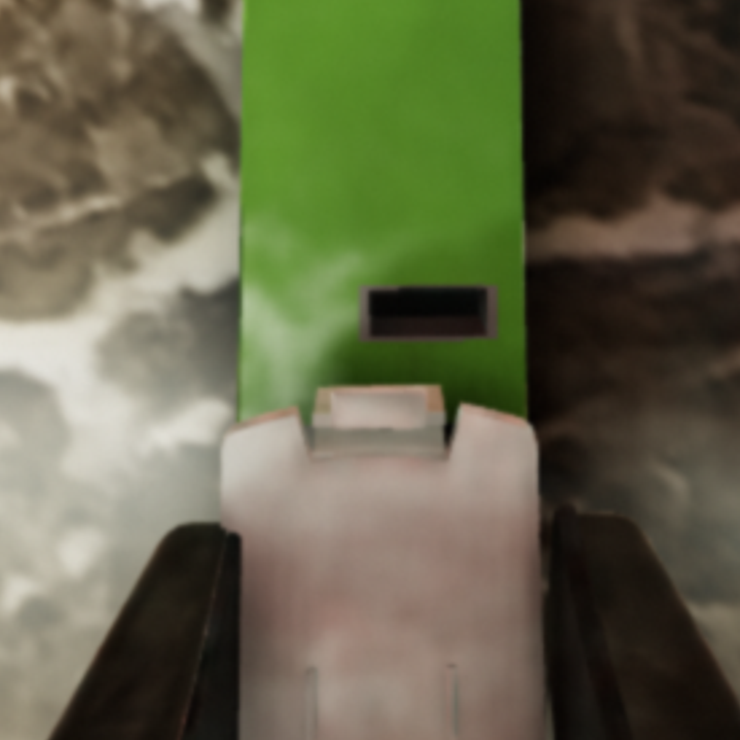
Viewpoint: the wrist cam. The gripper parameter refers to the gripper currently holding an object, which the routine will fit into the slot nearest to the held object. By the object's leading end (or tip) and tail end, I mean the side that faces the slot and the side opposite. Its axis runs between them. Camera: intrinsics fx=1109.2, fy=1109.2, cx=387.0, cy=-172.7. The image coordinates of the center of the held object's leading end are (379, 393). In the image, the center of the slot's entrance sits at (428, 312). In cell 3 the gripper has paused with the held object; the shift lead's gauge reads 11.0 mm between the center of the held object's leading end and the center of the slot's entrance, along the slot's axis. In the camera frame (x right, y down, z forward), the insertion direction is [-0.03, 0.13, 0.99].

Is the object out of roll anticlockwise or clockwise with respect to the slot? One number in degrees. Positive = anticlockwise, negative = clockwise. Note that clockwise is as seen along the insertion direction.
1
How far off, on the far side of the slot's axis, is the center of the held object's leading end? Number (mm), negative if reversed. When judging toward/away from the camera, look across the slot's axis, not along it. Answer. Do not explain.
2.7
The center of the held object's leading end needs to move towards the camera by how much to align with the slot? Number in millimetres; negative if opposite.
2.7
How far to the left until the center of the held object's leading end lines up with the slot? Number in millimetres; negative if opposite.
-5.5
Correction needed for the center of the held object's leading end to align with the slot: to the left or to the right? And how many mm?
right, 5.5 mm
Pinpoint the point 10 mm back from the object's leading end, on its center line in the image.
(379, 441)
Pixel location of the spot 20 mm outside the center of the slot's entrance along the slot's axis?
(445, 389)
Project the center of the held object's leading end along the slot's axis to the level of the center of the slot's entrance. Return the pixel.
(376, 350)
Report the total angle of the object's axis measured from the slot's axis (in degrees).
1 degree
